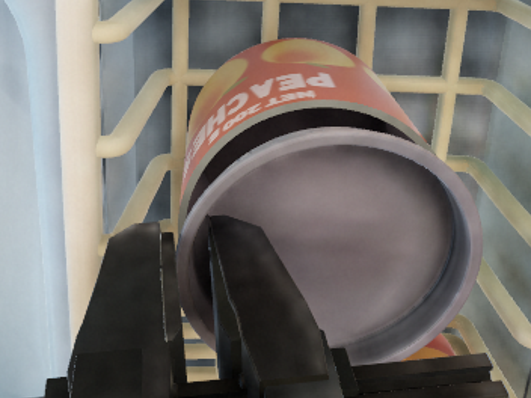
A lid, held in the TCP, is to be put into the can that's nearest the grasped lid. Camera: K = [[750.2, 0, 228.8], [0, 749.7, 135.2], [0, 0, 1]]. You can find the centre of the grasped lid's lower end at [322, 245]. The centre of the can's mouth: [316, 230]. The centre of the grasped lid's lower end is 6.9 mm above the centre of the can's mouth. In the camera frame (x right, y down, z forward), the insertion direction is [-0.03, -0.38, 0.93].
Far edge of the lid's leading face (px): [349, 340]
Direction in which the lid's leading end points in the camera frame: [-0.07, -0.47, 0.88]
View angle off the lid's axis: 38°
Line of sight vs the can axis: 30°
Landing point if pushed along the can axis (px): [318, 229]

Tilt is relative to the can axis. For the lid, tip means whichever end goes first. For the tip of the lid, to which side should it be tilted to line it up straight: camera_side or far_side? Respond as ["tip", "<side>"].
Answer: ["tip", "far_side"]

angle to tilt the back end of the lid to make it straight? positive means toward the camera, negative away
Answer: +6°

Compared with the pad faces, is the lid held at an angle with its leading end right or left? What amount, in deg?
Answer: Right, 2°

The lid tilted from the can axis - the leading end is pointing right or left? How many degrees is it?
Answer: Left, 1°
